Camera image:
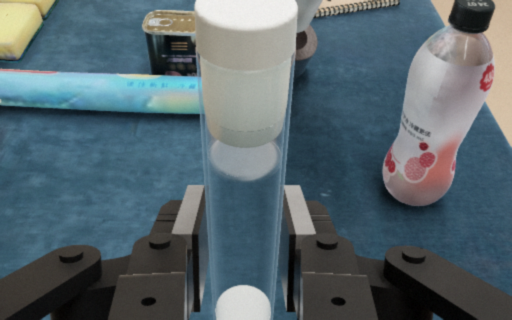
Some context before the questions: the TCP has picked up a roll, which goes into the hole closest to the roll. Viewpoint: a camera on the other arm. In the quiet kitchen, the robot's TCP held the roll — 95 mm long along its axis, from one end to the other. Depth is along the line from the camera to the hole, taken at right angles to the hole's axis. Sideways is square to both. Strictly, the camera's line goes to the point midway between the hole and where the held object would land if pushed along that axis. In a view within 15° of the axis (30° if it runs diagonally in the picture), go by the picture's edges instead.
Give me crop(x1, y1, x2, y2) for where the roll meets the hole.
crop(240, 0, 340, 100)
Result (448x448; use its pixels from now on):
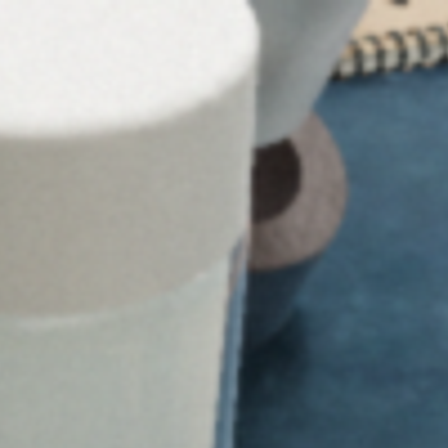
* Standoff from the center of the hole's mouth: 29.7 mm
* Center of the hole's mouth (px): [219, 157]
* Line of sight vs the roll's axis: 39.5°
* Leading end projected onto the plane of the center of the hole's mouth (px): [197, 147]
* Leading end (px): [231, 77]
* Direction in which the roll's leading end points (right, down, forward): [-0.23, 0.33, 0.92]
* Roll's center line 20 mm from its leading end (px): [253, 33]

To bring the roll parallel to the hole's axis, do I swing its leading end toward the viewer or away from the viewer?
Toward

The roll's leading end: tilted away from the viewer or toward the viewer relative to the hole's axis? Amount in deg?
7.4° away
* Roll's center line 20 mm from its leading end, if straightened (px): [256, 26]
